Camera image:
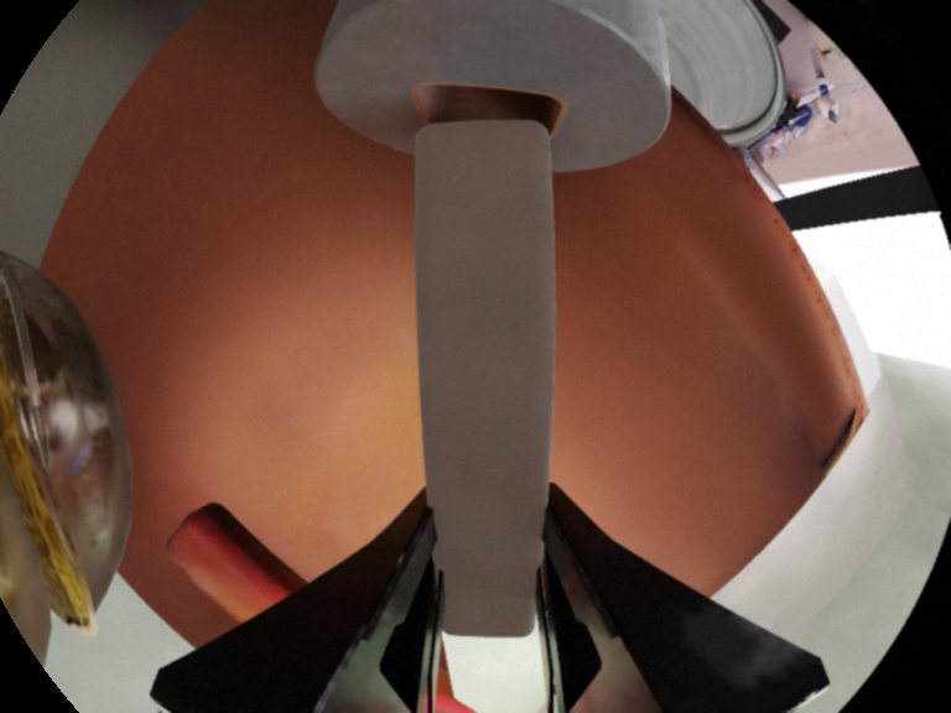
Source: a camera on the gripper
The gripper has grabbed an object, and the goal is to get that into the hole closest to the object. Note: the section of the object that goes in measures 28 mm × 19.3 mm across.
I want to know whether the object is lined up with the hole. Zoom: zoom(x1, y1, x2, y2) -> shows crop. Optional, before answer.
zoom(210, 60, 720, 570)
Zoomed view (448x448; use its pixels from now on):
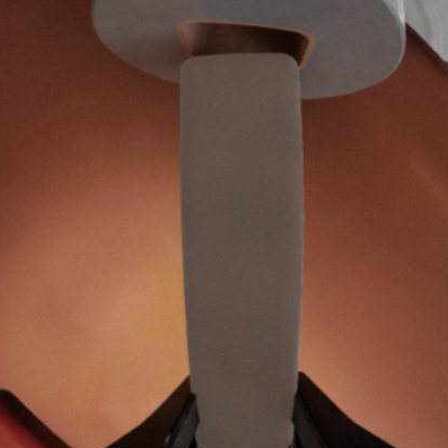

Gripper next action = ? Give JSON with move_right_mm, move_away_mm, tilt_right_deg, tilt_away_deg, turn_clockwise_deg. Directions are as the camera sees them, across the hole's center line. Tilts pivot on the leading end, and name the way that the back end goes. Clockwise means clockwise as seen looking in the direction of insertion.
{"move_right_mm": 0.8, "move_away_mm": -2.0, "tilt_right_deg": -8, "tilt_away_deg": -1, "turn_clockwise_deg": 2}

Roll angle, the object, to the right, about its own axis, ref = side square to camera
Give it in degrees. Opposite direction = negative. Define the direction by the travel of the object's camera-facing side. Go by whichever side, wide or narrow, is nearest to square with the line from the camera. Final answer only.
-2

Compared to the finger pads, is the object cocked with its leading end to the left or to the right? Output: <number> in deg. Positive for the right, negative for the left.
0

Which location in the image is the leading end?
(239, 64)

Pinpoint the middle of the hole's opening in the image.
(245, 46)

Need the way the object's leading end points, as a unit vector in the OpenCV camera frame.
[-0.02, -0.99, -0.16]

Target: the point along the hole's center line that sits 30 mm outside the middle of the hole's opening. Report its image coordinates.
(230, 156)

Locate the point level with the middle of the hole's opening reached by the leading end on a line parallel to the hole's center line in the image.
(241, 49)

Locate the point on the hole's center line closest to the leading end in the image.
(243, 61)
